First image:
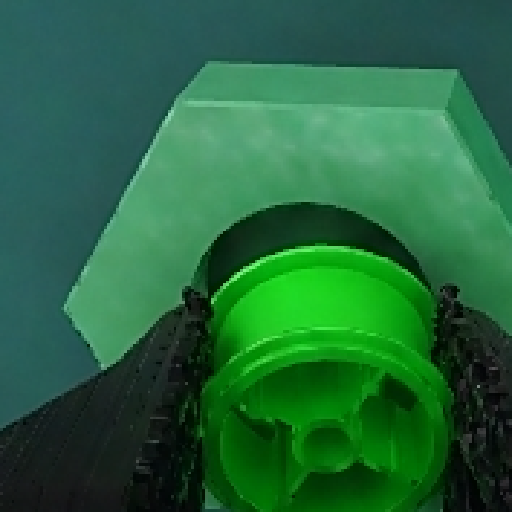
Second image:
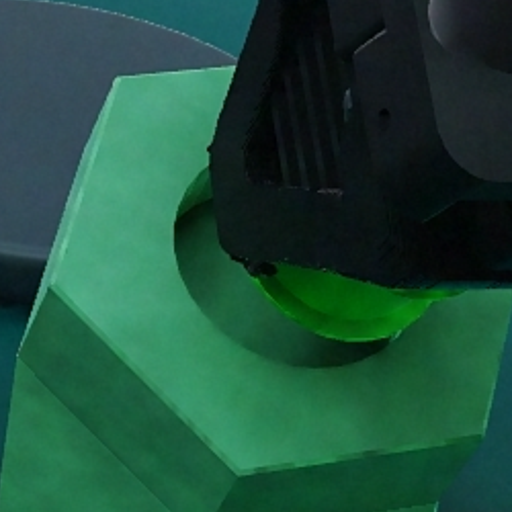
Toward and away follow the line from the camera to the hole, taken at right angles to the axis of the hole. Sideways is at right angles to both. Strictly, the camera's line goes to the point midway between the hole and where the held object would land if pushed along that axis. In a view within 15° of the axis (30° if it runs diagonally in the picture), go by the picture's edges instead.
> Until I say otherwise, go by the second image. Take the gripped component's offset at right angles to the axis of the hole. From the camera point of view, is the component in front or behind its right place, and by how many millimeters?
Behind, 1.8 mm
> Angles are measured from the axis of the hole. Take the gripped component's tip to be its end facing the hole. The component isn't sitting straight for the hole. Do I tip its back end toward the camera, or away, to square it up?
Away
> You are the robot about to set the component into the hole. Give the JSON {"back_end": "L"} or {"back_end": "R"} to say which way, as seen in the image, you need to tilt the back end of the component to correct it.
{"back_end": "L"}
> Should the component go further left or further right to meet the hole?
left
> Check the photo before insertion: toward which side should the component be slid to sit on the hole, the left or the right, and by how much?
The left, 1.9 mm
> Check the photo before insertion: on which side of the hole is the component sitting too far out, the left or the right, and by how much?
The right, 1.9 mm
